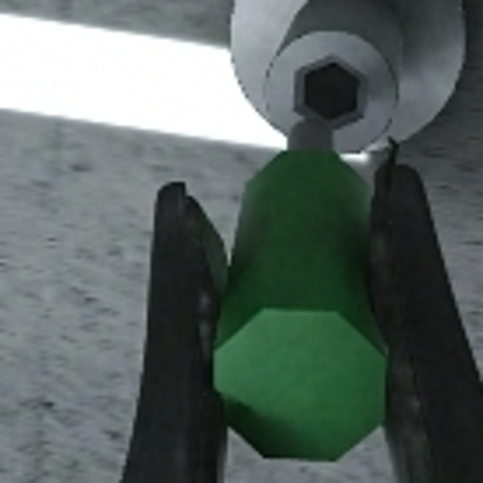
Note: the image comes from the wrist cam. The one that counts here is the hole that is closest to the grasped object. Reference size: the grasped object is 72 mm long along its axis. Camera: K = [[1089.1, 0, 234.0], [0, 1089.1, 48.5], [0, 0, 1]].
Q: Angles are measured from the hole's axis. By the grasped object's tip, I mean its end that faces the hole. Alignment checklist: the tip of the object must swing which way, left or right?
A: right

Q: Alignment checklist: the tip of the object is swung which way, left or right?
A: left

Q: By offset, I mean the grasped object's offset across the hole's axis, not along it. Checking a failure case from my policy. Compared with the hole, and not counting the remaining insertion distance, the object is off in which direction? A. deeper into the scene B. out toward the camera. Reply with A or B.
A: A

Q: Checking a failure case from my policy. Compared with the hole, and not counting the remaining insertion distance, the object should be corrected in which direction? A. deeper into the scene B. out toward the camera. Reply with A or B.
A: B
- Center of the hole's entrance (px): [330, 94]
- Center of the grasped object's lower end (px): [311, 125]
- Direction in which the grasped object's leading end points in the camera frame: [0.08, -0.27, 0.96]
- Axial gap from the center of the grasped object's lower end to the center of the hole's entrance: 0.0113 m
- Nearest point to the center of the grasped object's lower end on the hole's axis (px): [324, 115]
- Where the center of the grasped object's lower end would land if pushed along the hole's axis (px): [318, 103]
